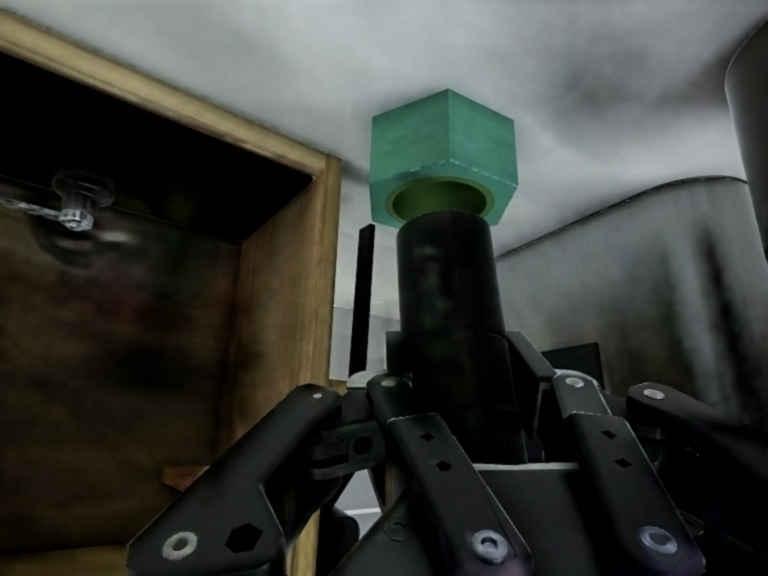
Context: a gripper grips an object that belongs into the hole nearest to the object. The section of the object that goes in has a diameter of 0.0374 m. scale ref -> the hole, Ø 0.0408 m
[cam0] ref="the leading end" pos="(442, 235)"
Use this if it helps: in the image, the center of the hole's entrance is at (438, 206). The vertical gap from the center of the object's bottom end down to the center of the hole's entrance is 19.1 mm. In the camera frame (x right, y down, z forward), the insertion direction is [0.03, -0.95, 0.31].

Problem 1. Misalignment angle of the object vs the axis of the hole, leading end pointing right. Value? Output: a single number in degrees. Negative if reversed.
-4
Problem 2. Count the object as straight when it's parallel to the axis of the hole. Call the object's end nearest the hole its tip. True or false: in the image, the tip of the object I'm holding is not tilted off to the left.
False
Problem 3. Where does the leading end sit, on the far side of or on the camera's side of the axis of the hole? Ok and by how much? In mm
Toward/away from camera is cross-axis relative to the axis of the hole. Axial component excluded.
10 mm to the camera's side
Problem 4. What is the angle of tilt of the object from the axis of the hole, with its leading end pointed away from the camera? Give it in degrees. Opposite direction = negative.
6
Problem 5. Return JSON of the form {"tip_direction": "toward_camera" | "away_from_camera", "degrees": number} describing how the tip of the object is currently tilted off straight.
{"tip_direction": "away_from_camera", "degrees": 6}
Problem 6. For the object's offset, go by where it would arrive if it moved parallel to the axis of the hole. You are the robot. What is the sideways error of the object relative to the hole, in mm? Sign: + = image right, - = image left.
+1 mm
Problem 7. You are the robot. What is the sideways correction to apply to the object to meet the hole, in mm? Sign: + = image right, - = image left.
-1 mm
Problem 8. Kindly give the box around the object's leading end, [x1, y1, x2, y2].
[396, 208, 490, 257]
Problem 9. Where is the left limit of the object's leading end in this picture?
(396, 239)
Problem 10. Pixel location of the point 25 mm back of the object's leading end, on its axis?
(448, 292)
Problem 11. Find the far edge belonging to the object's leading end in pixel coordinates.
(443, 257)
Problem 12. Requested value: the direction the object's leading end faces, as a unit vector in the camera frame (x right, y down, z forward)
[-0.03, -0.91, 0.41]
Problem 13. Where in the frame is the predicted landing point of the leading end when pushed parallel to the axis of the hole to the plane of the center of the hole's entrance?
(442, 193)
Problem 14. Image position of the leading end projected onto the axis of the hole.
(439, 246)
